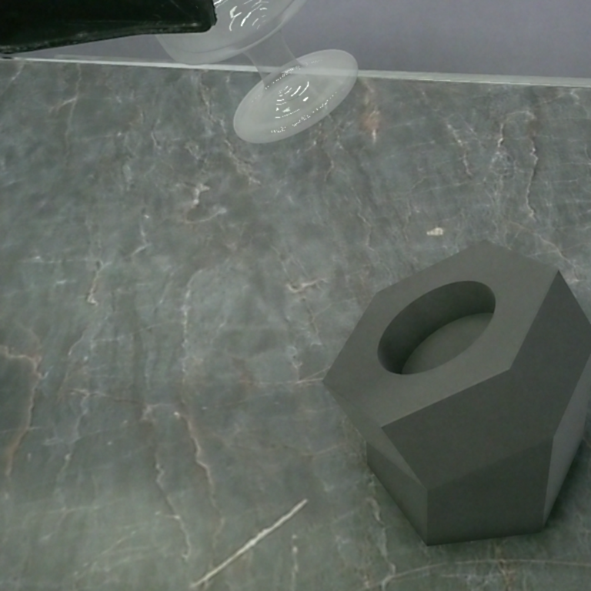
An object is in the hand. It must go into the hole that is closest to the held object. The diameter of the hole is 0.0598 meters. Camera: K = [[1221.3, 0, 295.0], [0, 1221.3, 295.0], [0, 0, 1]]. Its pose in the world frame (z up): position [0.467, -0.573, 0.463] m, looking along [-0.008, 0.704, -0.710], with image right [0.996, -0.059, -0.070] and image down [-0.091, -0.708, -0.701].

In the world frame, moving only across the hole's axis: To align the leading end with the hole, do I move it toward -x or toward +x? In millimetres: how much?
-x, 3.3 mm
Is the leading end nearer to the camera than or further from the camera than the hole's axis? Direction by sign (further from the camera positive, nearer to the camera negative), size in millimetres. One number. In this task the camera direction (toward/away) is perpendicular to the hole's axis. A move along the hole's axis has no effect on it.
4.6
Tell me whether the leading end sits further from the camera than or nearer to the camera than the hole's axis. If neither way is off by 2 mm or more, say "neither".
Further
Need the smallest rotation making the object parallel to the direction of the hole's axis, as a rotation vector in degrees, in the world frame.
[-5, -4, -1]
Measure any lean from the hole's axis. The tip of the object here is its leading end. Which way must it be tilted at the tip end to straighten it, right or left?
right
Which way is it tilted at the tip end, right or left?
left
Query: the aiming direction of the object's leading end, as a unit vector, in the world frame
[0.40, -0.15, -0.90]
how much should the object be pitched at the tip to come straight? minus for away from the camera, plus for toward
+6°
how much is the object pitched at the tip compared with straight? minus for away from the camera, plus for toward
-6°
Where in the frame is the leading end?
(297, 100)
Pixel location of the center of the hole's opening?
(435, 326)
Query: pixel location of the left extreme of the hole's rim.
(379, 362)
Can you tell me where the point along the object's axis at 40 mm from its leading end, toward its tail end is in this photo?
(249, 19)
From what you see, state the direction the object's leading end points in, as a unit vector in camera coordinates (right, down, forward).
[0.47, 0.70, 0.54]
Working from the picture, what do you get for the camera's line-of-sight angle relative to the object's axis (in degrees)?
65°
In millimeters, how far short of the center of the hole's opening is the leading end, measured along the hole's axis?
123.0 mm
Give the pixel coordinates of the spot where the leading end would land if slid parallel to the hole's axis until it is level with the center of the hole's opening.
(440, 316)
